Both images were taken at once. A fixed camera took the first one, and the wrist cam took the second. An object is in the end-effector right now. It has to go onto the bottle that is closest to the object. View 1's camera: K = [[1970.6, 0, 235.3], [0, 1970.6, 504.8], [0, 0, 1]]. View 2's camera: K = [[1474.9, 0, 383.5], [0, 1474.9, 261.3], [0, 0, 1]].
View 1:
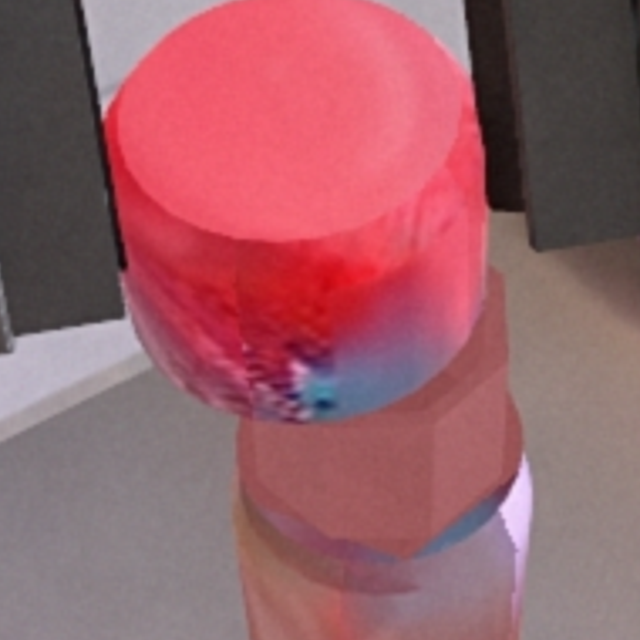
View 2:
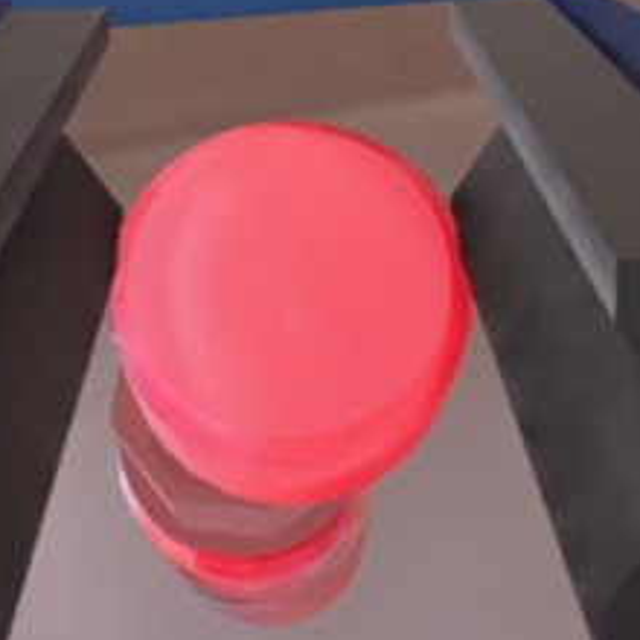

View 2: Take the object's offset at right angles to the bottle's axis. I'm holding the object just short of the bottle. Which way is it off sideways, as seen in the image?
Right.

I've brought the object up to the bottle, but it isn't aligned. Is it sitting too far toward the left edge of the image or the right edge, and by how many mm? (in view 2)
The right edge, 6 mm

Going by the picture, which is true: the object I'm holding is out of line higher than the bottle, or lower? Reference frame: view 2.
higher

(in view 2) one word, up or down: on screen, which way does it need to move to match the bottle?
down
